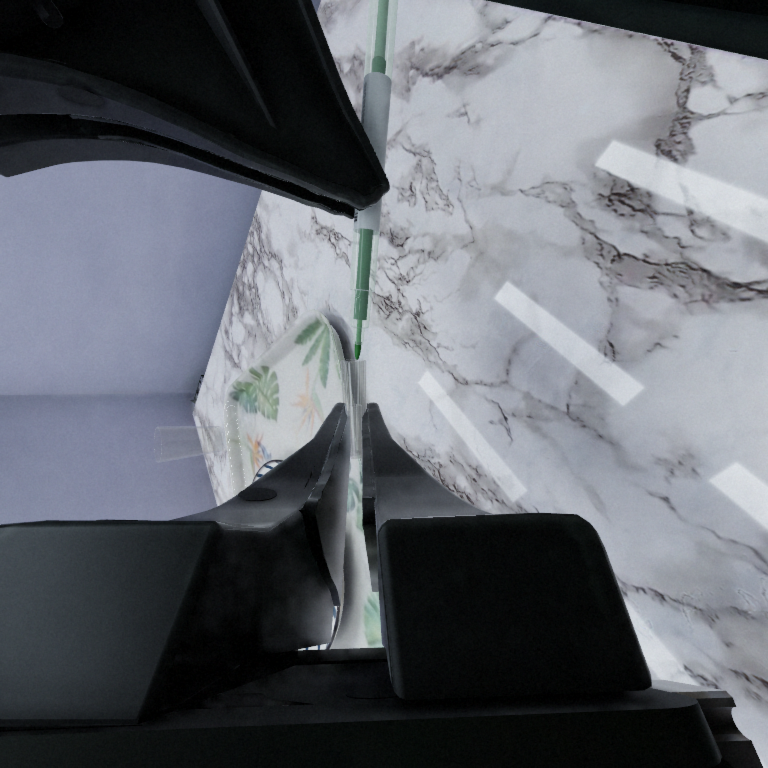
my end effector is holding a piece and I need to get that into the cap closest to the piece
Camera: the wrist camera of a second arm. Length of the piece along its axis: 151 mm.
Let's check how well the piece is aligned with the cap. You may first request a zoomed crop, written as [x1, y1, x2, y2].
[320, 280, 420, 380]
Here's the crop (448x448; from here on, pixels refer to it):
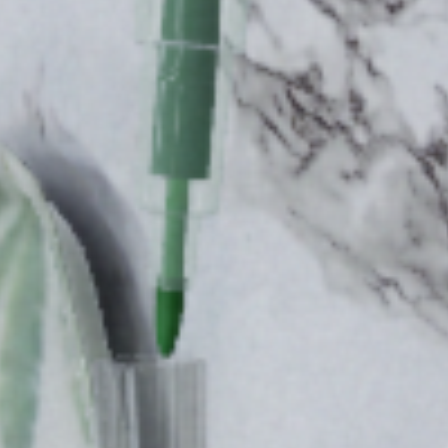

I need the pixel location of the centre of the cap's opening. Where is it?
[150, 361]

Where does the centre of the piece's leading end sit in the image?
[165, 358]

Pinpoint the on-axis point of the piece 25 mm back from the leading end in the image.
[187, 71]

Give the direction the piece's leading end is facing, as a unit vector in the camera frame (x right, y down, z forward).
[-0.09, 0.98, 0.18]

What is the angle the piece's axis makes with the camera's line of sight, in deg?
83 degrees

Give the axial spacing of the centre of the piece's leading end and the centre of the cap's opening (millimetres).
0.6 mm

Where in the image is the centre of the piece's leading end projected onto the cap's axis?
[150, 354]

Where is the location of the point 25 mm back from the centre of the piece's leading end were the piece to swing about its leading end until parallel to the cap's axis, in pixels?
[160, 70]

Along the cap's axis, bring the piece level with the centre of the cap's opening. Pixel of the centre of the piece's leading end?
[165, 365]

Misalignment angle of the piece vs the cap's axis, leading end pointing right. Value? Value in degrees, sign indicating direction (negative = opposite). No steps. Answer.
-5

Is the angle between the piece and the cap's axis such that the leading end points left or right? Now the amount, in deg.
left, 5 degrees

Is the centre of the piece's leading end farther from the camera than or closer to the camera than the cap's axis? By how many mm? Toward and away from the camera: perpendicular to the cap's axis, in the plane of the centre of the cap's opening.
Can't tell exactly from this view: somewhere between 7.0 mm closer and 13.0 mm farther. I'd look again from closer, or from another side.

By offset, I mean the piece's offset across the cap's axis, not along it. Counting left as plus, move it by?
1.4 mm
